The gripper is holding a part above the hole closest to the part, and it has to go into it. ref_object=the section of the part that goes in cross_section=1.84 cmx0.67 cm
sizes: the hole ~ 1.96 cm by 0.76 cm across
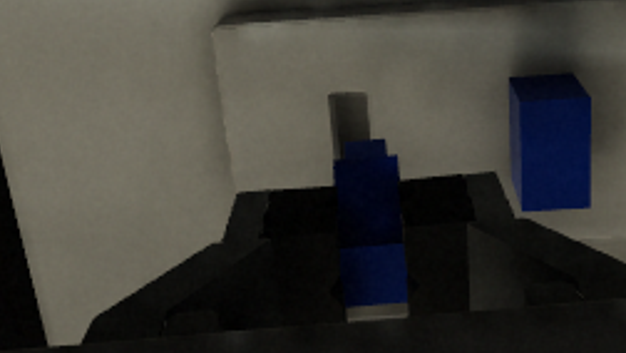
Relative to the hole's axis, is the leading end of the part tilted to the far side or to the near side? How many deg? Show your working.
Leading end at (369, 190)
20 mm back along its center line: (373, 255)
If it were straight, that would be at (364, 247)
The difference has a component of 7.7 px to the far side
At about 6.19 px/mm, that's 7.7 / 6.19 = 1.2 mm
Its tail end leans asin(1.2 / 20) = 3° that way, so its leading end points to the near side
So: 3 degrees to the near side

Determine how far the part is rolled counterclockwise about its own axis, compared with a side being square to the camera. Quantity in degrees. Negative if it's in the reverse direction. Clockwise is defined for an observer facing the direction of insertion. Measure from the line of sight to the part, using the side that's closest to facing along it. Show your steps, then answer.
Across its leading end, its midline runs from (349, 191) to (389, 188)
Square to the camera, that would run from (349, 191) to (389, 189)
So it's rolled about 2° counterclockwise
So: 2

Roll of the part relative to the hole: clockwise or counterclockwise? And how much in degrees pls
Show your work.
Across its leading end, its midline runs from (349, 191) to (389, 188)
Matched to the hole, that would run from (349, 192) to (389, 188)
So it's rolled about 0°
So: 0 degrees

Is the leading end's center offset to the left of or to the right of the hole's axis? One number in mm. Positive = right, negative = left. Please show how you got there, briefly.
Leading end at (369, 190), hole at (351, 139)
Gap along the axis ≈ 25.3 mm
Pushed straight in, it lands at (374, 137)
Its miss has a component of 22.7 px right
Scale that way ≈ 5.07 px/mm
Offset = 22.7 / 5.07 = 4.5 mm
So: 4.5

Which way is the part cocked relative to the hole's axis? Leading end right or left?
left

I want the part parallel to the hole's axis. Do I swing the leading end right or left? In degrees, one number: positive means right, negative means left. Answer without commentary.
4
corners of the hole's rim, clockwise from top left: (327, 93), (366, 90), (374, 183), (337, 186)
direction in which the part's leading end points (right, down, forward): [-0.04, -0.39, 0.92]
